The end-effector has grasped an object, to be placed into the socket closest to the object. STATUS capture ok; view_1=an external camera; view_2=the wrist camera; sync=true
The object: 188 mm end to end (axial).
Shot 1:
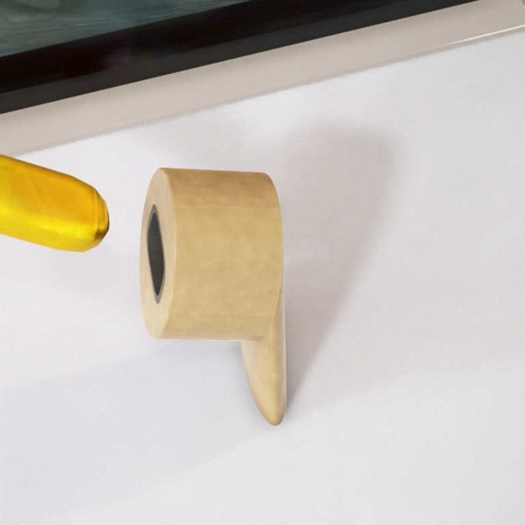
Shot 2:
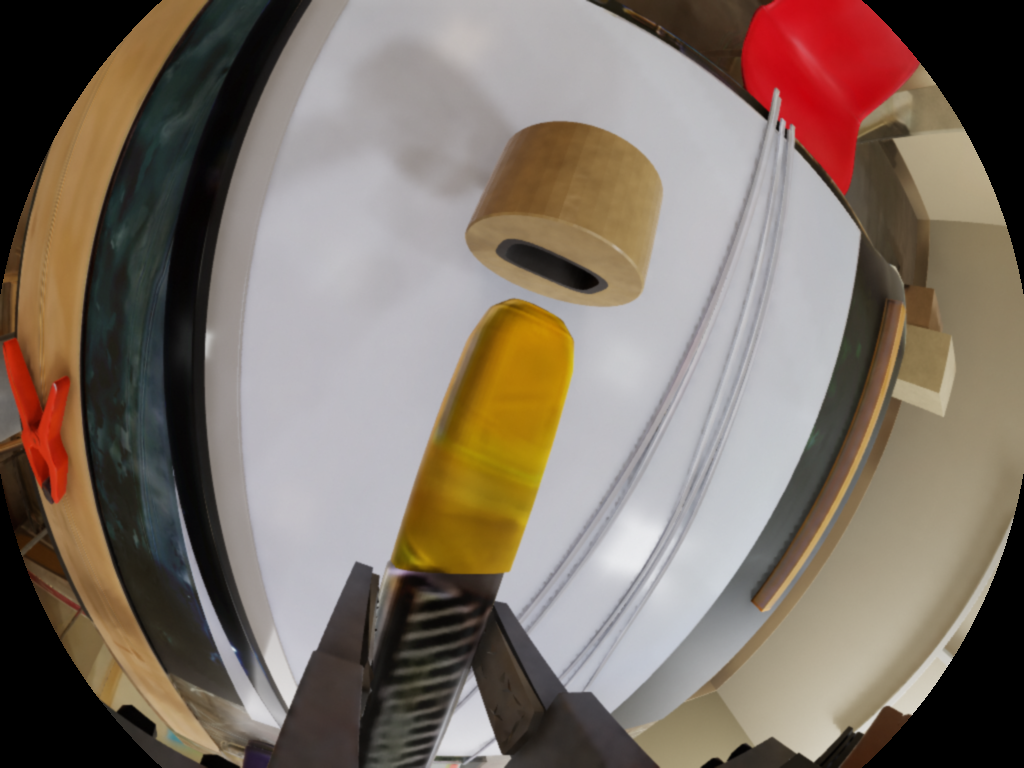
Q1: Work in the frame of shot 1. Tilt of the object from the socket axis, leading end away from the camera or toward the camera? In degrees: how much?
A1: Away, 8 degrees
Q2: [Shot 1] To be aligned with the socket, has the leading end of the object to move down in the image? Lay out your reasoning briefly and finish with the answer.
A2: Leading end at [107, 224], socket at [155, 253]
Gap along the axis ≈ 18.0 mm
Pushed straight in, it lands at [159, 226]
Its miss has a component of 26.9 px up in the image
Scale that way ≈ 2.93 px/mm
Offset = 26.9 / 2.93 = 9.2 mm
Final answer: Yes
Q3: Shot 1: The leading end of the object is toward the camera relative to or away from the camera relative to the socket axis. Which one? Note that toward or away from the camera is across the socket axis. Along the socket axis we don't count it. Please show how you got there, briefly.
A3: Shot 1: leading end at [107, 224], socket at [155, 253]
Shot 2: leading end at [536, 309], socket at [552, 268]
Let g be the gap along the axis, d the offset away from shot 1's camera, and s the offset downward in shot 1
s ≈ -9.2 mm
In shot 1 it looks 16.7 mm out along the axis: 0.98 g + 0.2 d = 16.7
In shot 2 it looks -0.4 mm across the axis (right is positive): -0.87 d + 0.5 s = -0.4
Solving: g = 18.0 mm, d = -4.8 mm
Final answer: Toward
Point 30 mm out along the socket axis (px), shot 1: [68, 250]
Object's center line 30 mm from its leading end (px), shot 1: [22, 200]
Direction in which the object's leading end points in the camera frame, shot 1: [0.88, 0.25, 0.40]
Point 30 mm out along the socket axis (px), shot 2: [522, 356]
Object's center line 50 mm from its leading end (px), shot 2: [478, 488]
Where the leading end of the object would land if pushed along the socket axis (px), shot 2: [554, 254]
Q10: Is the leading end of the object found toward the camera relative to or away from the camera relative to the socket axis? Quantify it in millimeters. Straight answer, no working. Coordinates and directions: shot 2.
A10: Toward, 10.3 mm
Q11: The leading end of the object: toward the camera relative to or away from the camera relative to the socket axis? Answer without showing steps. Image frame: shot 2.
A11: Toward
